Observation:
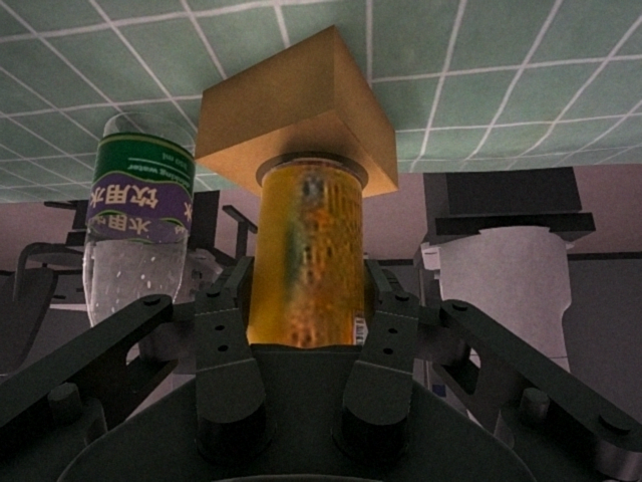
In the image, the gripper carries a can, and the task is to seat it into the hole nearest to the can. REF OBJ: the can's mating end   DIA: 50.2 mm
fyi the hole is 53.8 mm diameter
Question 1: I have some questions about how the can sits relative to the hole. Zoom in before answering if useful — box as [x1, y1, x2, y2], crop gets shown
[60, 0, 460, 400]
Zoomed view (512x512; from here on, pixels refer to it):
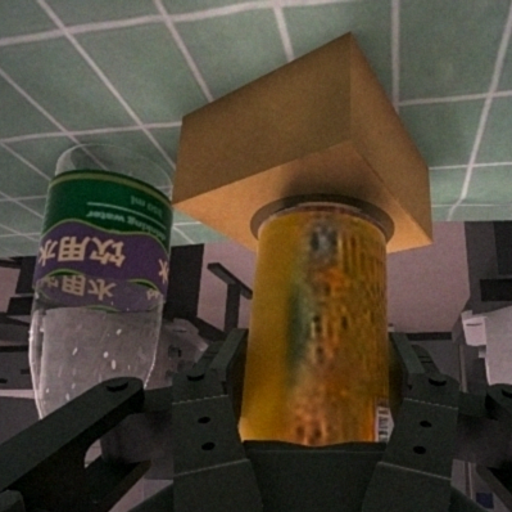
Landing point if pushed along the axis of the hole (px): (323, 201)
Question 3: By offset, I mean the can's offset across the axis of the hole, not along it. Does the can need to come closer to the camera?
No.
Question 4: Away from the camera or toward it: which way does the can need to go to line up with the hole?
away
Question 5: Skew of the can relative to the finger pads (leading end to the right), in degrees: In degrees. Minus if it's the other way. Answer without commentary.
+1
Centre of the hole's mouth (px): (322, 232)
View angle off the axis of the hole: 64°
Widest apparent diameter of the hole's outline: 116 px
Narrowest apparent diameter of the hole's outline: 54 px
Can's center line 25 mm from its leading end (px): (320, 299)
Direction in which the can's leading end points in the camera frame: [0.03, -0.96, 0.29]
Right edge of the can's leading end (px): (387, 241)
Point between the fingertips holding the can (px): (318, 358)
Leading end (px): (322, 238)
